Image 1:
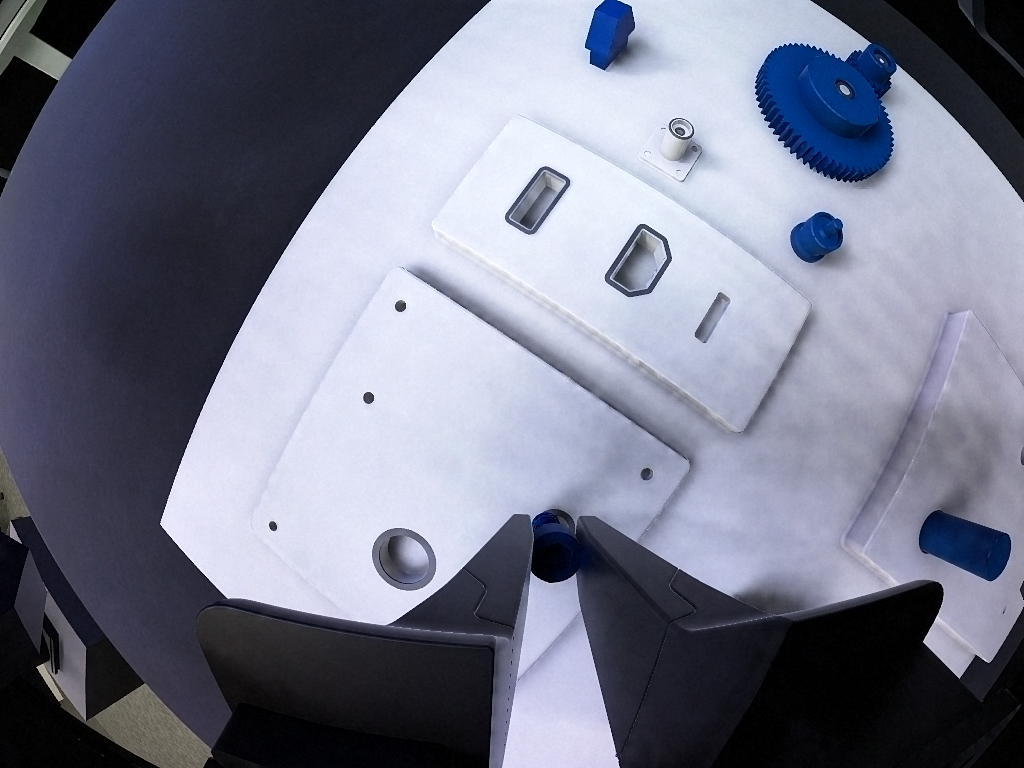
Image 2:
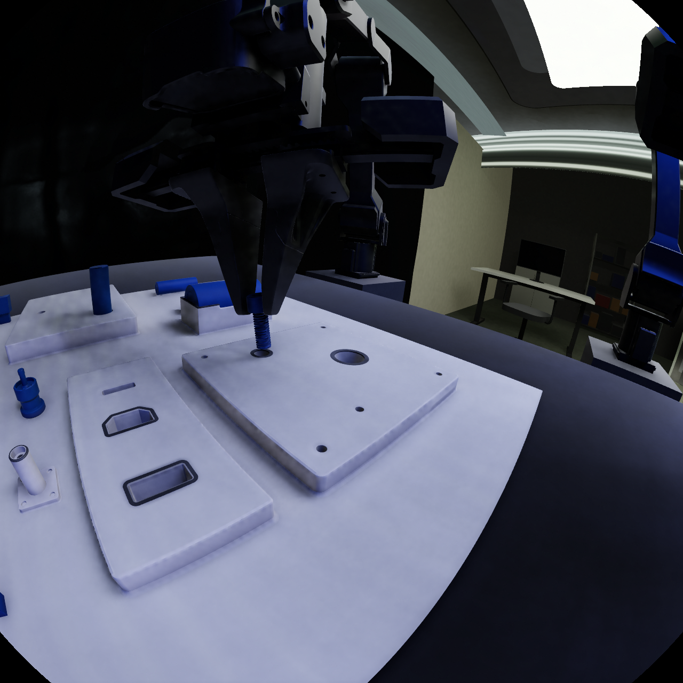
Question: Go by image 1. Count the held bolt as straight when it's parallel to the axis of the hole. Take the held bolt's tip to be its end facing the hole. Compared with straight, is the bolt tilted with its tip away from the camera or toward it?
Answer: It's tilted with its tip away from the camera.
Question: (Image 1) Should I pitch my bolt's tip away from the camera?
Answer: No.
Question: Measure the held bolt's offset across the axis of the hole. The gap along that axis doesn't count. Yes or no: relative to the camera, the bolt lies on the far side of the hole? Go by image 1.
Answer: No
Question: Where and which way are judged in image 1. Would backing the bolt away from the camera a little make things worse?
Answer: No
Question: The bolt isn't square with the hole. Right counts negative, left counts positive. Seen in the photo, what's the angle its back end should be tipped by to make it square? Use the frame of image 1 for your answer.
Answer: 7°
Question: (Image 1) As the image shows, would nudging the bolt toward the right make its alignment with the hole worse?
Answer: No
